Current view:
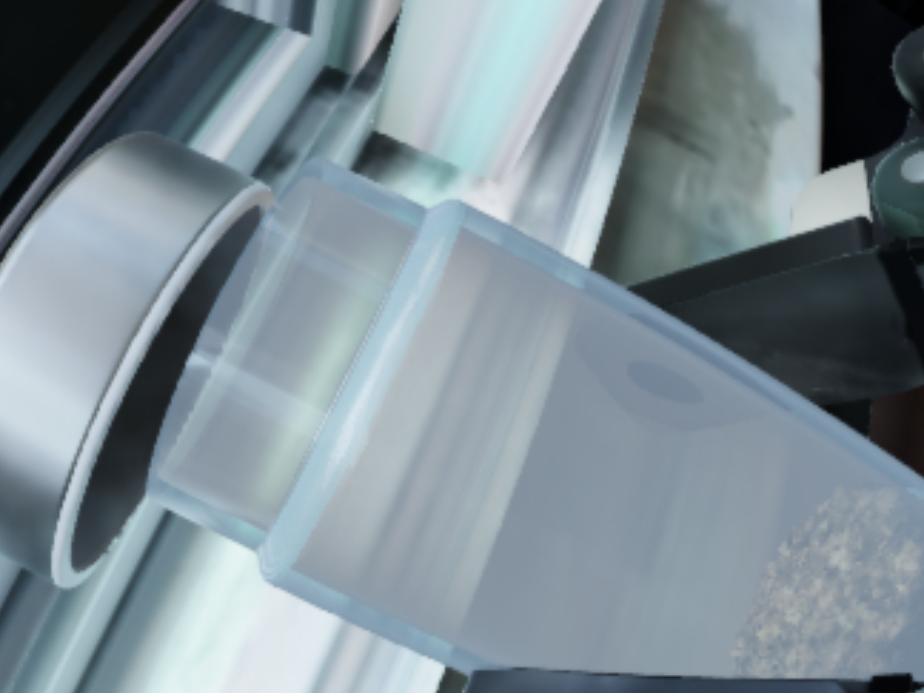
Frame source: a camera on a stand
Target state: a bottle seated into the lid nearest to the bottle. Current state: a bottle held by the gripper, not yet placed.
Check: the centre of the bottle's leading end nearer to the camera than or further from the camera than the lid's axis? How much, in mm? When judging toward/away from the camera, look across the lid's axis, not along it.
2.1 mm further
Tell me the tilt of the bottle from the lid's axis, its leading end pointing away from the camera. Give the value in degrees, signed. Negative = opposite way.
0.8
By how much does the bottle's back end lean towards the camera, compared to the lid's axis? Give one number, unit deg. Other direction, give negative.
0.8
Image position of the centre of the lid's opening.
[171, 390]
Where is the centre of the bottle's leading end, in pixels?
[236, 328]
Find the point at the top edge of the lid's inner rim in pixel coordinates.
[264, 209]
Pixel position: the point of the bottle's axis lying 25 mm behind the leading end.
[458, 437]
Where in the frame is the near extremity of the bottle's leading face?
[212, 302]
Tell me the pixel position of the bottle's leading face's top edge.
[320, 165]
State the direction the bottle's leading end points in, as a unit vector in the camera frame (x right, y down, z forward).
[-0.90, -0.44, -0.03]
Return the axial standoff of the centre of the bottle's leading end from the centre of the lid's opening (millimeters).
2.8
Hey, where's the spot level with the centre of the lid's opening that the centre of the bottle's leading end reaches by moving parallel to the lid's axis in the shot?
[212, 316]
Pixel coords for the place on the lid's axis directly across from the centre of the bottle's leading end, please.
[196, 403]
